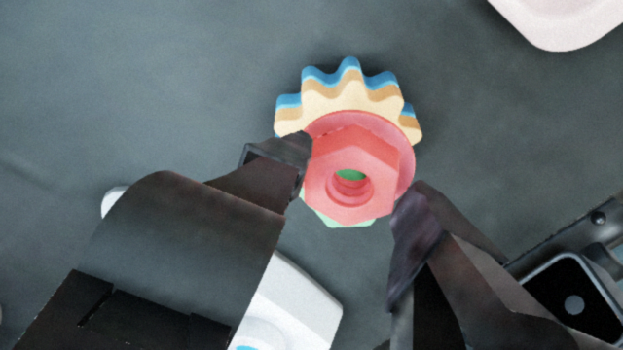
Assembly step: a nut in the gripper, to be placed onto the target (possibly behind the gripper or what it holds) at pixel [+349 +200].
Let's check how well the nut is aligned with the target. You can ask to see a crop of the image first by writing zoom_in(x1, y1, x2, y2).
zoom_in(160, 0, 470, 310)
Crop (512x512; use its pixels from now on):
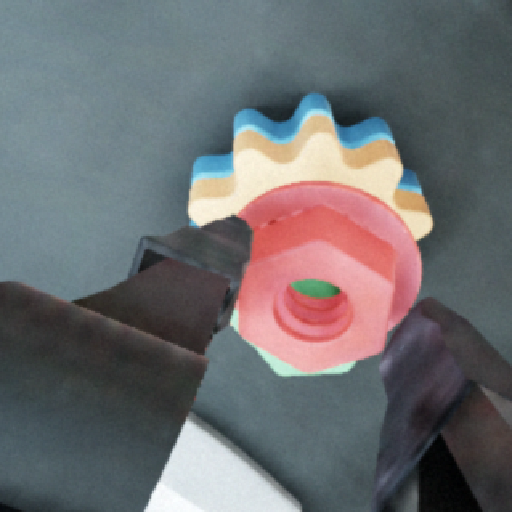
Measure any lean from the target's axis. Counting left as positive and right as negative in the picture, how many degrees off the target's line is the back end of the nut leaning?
9°
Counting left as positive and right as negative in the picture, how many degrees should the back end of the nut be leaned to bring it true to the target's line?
-9°
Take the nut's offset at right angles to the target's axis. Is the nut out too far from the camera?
No
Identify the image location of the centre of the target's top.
(313, 330)
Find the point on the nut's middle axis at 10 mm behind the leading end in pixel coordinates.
(314, 302)
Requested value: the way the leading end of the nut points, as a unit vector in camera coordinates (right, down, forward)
[0.15, -0.59, 0.79]
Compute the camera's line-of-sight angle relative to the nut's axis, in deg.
35
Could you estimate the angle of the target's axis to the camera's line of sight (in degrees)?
39
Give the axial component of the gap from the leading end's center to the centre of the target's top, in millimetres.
5.7
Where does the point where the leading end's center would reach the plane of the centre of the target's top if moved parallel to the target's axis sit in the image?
(316, 249)
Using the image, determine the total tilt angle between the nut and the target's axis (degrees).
9
